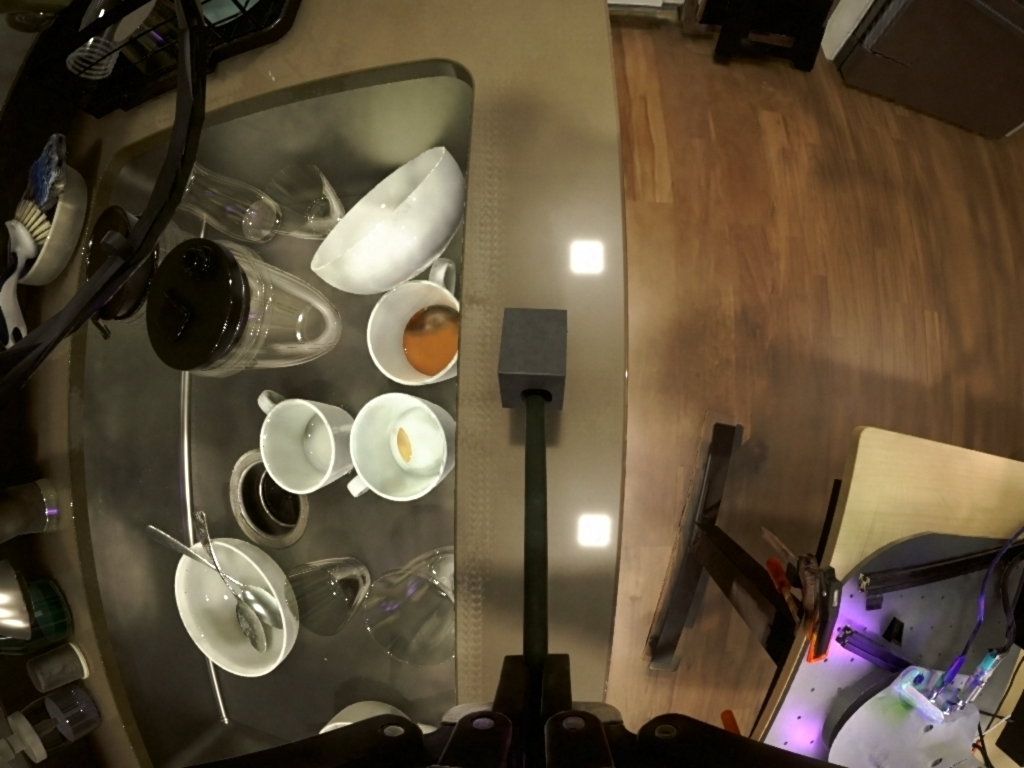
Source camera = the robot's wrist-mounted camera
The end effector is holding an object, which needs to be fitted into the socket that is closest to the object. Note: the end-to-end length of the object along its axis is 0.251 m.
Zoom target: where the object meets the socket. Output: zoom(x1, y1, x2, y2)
zoom(490, 370, 590, 470)
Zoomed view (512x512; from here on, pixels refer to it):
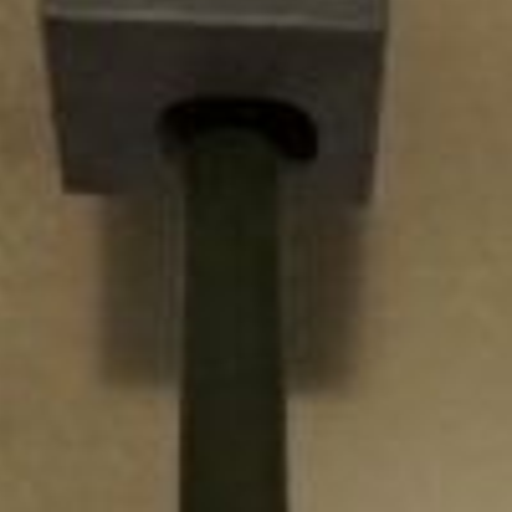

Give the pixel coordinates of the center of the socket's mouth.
[236, 139]

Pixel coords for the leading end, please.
[230, 152]

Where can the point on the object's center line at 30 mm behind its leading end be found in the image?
[233, 476]

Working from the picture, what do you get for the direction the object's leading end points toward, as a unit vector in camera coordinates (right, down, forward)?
[0.02, -0.73, 0.68]

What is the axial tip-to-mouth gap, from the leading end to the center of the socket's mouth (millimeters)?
2.9 mm

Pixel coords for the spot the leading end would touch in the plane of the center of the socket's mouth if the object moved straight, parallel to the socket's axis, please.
[232, 120]

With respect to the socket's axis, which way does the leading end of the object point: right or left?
Left

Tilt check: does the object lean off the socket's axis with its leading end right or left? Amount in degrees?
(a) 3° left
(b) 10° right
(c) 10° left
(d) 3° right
a

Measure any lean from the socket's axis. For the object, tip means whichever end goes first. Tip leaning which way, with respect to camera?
Away from the camera.

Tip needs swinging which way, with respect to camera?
Toward the camera.

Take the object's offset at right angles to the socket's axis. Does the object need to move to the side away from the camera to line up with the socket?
Yes

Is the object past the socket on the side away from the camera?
No
